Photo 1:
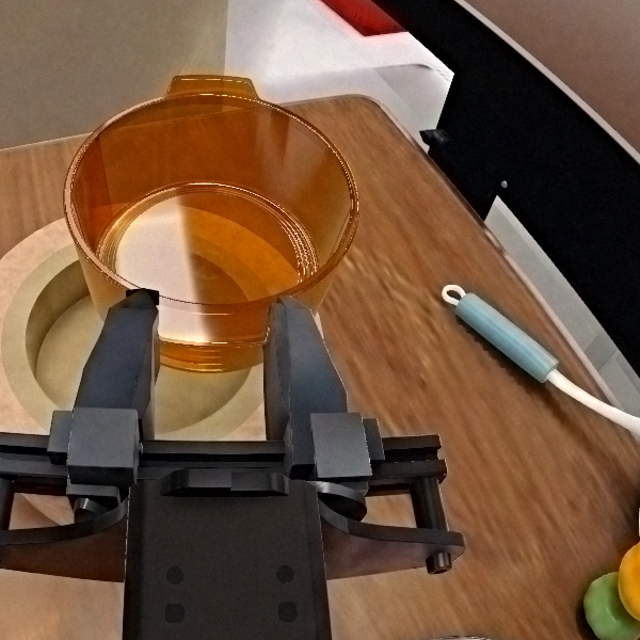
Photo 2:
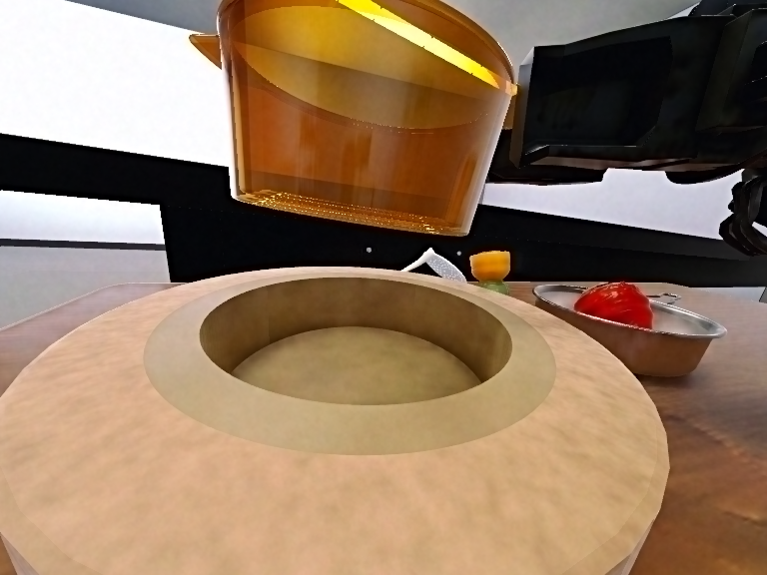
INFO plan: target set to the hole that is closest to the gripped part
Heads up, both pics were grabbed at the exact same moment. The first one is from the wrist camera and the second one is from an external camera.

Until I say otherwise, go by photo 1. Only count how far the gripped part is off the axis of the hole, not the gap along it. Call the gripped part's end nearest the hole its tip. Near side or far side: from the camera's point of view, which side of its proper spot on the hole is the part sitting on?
Far side
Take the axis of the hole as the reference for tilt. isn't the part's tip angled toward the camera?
no
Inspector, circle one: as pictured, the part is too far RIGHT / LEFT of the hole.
Right
